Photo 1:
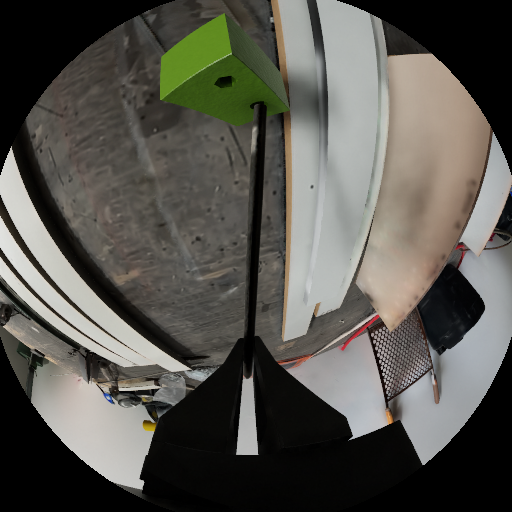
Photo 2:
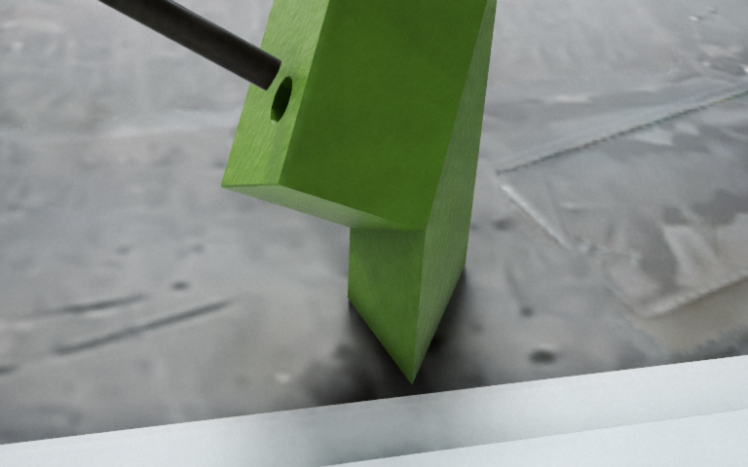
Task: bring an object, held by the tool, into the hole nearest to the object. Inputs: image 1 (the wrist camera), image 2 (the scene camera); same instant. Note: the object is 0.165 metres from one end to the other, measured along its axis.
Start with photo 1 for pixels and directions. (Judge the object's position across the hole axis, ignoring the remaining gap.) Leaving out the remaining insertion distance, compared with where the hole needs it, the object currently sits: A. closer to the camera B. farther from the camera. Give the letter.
A
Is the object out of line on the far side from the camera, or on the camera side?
On the camera side, 4 mm.
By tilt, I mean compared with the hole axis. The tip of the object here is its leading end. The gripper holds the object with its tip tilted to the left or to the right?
The tip is tilted to the right.
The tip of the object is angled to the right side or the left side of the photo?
It is angled to the right side.
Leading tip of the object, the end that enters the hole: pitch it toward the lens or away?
Toward the lens
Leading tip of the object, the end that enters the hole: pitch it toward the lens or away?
Toward the lens
